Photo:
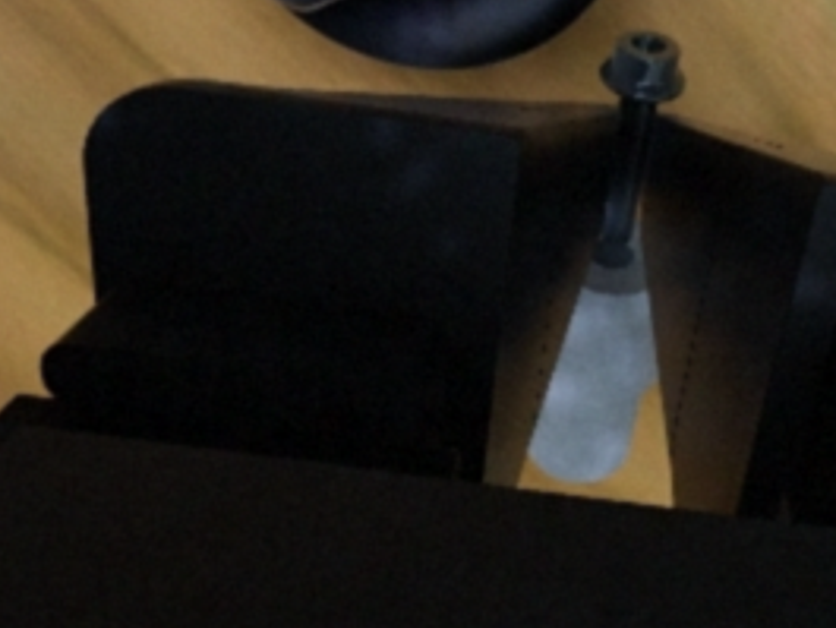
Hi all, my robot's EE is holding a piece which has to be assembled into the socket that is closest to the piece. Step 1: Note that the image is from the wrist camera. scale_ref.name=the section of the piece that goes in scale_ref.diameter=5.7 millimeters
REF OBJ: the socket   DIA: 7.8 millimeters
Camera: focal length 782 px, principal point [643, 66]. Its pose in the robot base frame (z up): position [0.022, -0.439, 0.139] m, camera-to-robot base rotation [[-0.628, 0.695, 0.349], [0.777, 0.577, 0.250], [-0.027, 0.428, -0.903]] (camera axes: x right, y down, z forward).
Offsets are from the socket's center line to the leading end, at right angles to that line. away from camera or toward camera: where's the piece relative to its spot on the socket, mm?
away from camera, 1.9 mm
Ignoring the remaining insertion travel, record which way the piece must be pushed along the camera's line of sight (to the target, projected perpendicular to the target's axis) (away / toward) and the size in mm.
Toward, 1.9 mm
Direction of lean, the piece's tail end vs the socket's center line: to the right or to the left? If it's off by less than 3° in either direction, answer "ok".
ok
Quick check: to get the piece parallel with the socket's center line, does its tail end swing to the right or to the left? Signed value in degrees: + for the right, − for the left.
0
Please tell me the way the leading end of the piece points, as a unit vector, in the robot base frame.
[0.86, 0.50, -0.05]
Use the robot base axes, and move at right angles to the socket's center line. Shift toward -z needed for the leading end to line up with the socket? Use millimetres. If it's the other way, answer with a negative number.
-1.8
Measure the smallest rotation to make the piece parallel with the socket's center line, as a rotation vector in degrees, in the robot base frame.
[1, -3, -1]
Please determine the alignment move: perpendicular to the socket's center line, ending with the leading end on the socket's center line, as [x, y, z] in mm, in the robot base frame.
[0.2, -0.3, 1.8]
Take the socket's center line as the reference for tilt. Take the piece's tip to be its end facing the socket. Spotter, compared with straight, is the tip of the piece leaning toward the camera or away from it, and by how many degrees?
Away from the camera, 3°
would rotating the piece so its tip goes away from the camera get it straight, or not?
no
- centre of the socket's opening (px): [610, 253]
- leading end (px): [616, 234]
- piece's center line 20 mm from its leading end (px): [632, 136]
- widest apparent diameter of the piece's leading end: 34 px
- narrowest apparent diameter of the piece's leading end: 22 px
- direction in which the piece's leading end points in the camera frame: [-0.15, 0.87, 0.47]
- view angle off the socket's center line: 51°
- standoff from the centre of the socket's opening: 2.7 mm
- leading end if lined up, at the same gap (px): [613, 240]
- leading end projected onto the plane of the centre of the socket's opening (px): [613, 246]
